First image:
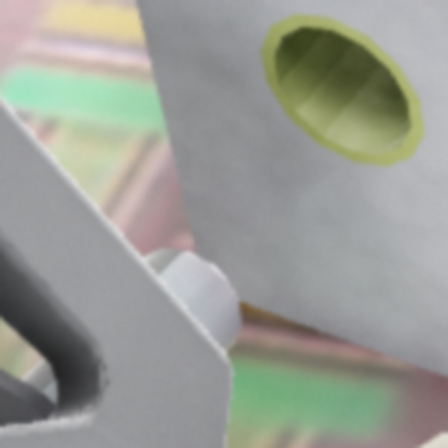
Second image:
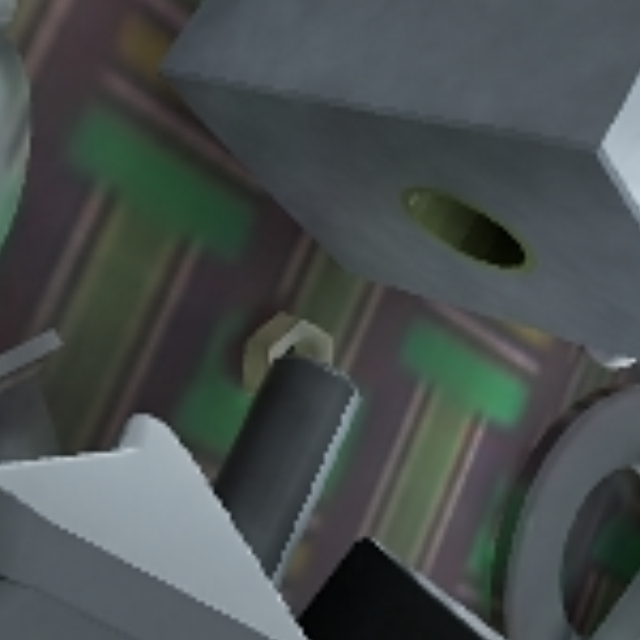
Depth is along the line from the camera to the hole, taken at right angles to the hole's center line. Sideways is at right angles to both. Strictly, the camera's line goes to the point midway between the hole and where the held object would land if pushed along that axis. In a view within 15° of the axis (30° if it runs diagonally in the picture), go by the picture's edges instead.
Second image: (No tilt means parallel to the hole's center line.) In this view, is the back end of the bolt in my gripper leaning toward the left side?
No
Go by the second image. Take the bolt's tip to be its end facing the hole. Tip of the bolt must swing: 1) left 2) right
2
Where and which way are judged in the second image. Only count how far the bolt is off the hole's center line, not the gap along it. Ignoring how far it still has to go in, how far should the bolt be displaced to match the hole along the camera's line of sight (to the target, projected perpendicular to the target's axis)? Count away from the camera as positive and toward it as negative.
-2 mm
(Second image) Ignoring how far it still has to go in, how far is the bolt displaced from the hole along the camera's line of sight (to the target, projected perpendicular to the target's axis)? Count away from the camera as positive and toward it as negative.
+2 mm
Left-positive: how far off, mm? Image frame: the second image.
6 mm
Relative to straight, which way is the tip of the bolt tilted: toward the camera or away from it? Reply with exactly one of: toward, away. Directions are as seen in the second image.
away
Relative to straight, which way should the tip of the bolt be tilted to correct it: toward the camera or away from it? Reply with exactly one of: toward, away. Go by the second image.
toward
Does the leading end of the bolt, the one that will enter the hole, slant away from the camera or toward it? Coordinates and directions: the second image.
away
